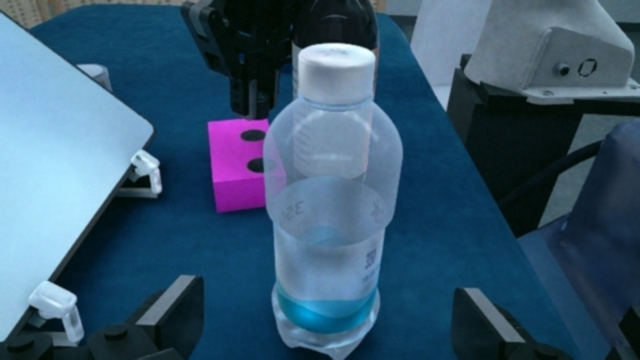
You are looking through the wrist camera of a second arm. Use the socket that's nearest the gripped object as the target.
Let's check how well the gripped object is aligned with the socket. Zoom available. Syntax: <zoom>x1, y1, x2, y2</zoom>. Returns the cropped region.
<zoom>220, 80, 320, 180</zoom>
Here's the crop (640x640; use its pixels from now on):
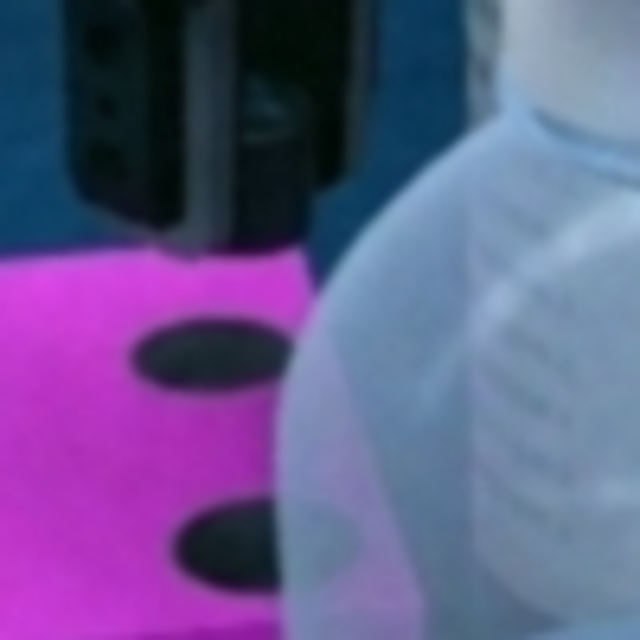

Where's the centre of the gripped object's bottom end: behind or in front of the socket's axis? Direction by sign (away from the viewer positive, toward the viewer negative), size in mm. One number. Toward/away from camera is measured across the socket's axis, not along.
-6.6

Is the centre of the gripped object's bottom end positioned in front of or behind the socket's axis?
in front

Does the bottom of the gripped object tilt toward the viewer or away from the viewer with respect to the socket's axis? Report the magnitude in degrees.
away, 3°

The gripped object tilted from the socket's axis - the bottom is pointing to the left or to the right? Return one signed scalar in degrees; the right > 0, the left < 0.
-3

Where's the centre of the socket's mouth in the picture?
(213, 354)

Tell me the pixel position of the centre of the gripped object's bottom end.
(232, 221)

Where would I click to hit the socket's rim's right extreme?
(293, 349)

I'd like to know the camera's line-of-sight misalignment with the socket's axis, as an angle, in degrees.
62°

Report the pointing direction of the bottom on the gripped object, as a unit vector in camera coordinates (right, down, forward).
[-0.09, 0.81, 0.58]

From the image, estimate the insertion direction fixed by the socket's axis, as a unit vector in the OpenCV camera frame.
[-0.02, 0.83, 0.56]

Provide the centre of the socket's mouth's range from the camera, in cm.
39.9 cm

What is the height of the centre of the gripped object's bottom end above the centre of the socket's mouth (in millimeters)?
24.0 mm

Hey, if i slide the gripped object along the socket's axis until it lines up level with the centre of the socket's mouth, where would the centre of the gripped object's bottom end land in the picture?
(242, 373)

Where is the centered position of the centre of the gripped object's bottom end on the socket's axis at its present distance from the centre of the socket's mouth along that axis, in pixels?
(202, 202)
